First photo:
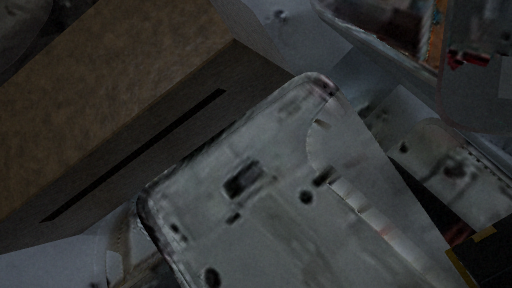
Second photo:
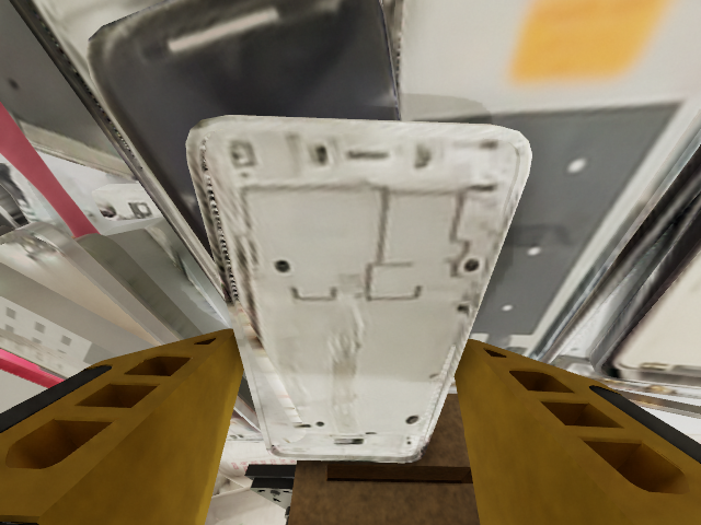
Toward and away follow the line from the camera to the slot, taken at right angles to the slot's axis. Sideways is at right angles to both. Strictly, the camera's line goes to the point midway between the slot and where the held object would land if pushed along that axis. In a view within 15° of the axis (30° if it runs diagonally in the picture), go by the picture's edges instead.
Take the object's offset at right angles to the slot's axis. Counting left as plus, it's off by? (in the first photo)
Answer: -27.0 mm

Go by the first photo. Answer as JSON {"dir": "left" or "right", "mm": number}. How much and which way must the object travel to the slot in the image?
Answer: {"dir": "left", "mm": 27.0}

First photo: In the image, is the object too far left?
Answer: No

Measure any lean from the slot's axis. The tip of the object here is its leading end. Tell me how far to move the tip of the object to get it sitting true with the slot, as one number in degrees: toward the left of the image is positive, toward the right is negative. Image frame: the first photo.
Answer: -2°

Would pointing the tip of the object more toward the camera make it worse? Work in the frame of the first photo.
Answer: Yes

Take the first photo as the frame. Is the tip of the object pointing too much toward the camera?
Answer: Yes

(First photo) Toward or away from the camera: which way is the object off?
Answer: Toward the camera

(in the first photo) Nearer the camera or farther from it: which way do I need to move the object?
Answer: Farther from it.
